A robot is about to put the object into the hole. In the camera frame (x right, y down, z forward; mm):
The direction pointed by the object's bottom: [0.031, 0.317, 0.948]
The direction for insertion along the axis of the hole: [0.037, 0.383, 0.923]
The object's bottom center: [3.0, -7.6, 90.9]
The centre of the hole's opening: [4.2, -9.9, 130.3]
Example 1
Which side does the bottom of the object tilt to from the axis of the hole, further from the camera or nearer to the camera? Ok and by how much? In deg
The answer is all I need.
4° further
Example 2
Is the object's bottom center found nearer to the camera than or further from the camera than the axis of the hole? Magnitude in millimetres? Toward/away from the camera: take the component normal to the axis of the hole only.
17.2 mm nearer
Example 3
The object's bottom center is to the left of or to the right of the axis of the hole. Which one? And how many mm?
0.0 mm
